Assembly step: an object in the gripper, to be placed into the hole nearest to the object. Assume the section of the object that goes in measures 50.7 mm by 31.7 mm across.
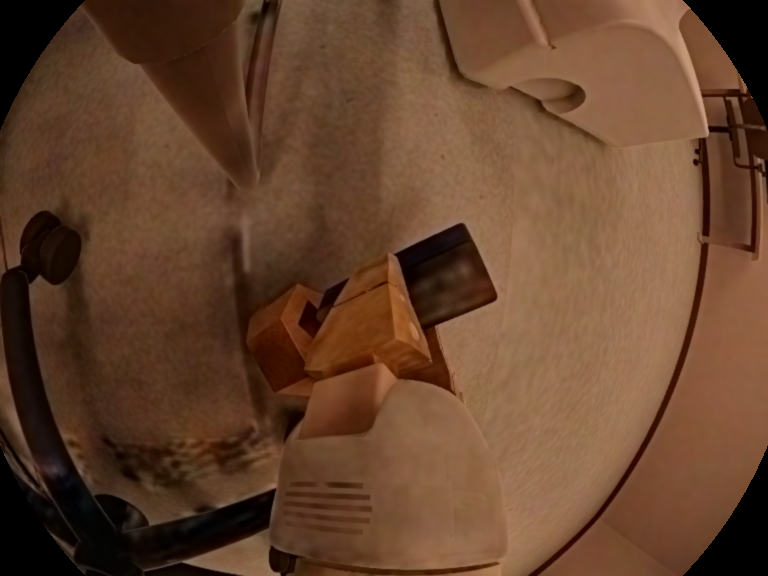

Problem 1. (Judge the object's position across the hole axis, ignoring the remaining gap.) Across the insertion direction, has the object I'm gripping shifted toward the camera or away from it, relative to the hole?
It has shifted toward the camera.
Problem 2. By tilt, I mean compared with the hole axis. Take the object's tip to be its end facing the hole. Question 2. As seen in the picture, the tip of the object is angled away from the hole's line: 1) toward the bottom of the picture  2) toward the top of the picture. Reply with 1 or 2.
2
